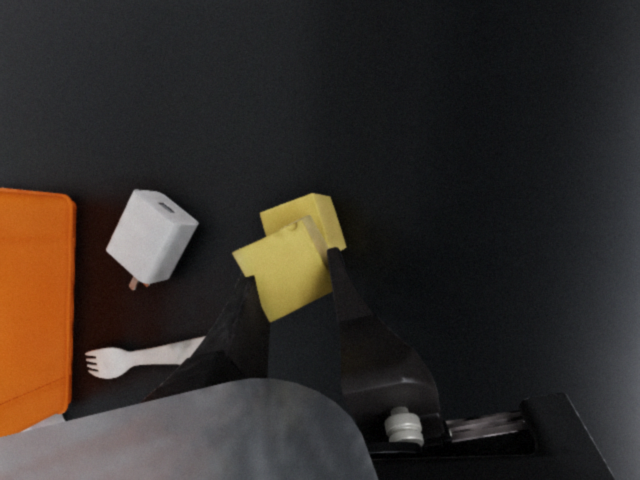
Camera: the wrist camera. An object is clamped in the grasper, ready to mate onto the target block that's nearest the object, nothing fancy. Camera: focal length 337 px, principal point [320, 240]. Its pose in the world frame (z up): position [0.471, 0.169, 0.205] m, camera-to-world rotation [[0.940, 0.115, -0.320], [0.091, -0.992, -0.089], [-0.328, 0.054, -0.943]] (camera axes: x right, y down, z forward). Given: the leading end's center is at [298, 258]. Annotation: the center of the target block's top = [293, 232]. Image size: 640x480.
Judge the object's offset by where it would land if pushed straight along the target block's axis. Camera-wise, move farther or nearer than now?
Farther

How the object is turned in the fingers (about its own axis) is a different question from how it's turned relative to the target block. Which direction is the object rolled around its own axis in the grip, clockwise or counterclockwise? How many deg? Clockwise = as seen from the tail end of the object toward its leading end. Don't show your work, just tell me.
Counterclockwise, 14°

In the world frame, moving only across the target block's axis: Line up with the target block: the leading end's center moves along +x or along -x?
-x

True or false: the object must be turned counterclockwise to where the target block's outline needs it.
False

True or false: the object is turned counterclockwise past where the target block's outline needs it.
True

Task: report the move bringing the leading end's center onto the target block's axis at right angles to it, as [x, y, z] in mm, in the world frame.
[-7.4, 12.5, 0.0]

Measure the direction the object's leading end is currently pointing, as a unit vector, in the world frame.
[-0.23, 0.04, -0.97]

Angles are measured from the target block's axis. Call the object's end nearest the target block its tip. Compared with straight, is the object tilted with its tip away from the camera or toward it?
It's tilted with its tip away from the camera.

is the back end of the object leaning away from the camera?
no

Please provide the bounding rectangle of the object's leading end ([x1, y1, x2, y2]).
[254, 213, 342, 300]

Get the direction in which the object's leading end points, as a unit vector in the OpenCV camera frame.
[0.11, -0.12, 0.99]

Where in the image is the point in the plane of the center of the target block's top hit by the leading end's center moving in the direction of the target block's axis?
[303, 256]

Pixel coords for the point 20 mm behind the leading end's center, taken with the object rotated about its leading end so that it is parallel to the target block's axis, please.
[281, 262]

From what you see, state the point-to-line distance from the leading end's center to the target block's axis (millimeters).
15 mm
